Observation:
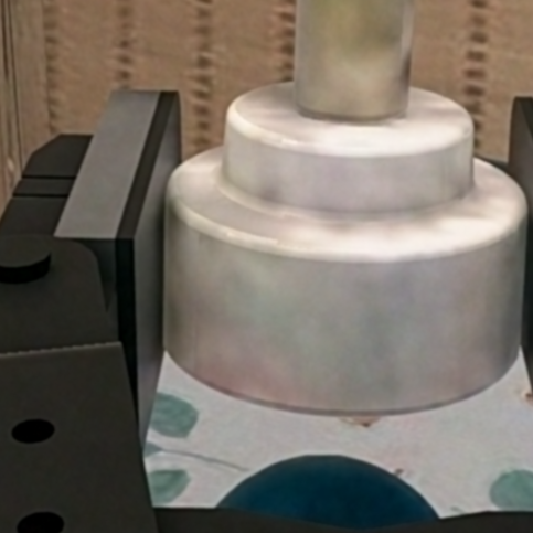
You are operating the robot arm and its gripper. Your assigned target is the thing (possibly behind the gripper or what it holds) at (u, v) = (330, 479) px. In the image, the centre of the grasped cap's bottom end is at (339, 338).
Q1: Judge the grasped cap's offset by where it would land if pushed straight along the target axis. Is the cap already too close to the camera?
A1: No
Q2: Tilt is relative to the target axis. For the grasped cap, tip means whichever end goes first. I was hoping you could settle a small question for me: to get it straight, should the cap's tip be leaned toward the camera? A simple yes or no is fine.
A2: No
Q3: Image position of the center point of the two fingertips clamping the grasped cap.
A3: (345, 201)
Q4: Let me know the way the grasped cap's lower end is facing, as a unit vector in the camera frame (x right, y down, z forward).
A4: [-0.05, 0.97, 0.23]
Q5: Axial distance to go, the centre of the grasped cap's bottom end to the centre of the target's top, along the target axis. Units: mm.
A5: 13.6 mm
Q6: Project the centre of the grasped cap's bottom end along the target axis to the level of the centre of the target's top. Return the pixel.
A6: (333, 455)
